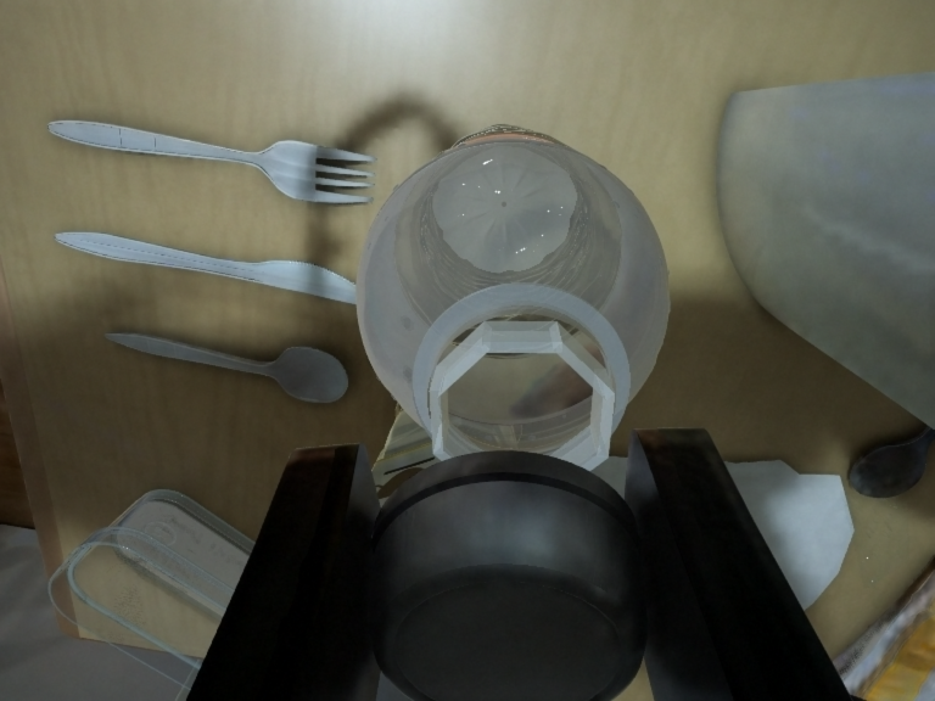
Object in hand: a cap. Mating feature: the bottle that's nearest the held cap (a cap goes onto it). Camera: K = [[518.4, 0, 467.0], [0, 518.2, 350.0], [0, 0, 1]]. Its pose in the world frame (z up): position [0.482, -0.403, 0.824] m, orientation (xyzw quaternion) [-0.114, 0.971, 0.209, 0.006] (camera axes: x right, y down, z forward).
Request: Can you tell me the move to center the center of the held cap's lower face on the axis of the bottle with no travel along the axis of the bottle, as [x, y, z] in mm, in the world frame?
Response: [0.0, -8.8, 0.0]

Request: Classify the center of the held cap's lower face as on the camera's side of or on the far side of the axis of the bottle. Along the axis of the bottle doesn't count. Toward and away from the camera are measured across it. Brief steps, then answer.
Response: Leading end at (504, 555), bottle at (520, 425)
Gap along the axis ≈ 13.3 mm
Pushed straight on, it lands at (503, 479)
Its miss has a component of 53.7 px away from the camera
Scale that way ≈ 6.37 px/mm
Offset = 53.7 / 6.37 = 8.4 mm
Final answer: far side

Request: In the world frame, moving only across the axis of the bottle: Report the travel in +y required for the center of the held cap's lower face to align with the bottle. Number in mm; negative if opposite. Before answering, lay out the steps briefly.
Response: Move right ≈ 2.4 mm, along [-0.96, -0.28, 0.00]
Move away from the camera ≈ -8.4 mm, along [-0.28, 0.96, 0.00]
y: 2.4 × -0.28 + -8.4 × 0.96 = -8.7 mm
Final answer: -8.7

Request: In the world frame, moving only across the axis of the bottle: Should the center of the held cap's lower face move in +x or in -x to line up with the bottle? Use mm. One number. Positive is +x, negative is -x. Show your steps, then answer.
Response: Move right ≈ 2.4 mm, along [-0.96, -0.28, 0.00]
Move away from the camera ≈ -8.4 mm, along [-0.28, 0.96, 0.00]
x: 2.4 × -0.96 + -8.4 × -0.28 = 0.0 mm
Final answer: 0.0

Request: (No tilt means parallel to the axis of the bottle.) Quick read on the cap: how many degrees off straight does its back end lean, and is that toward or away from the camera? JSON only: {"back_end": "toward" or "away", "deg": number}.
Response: {"back_end": "away", "deg": 5}

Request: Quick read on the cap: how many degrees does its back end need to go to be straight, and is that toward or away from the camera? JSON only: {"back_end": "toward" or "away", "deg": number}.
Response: {"back_end": "toward", "deg": 5}
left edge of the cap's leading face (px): (371, 555)
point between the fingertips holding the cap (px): (498, 500)
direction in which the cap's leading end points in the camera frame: [0.05, -0.48, 0.87]
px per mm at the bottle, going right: 7.9
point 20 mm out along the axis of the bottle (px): (527, 542)
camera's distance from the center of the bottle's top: 6.7 cm
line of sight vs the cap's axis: 51°
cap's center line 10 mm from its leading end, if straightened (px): (504, 637)
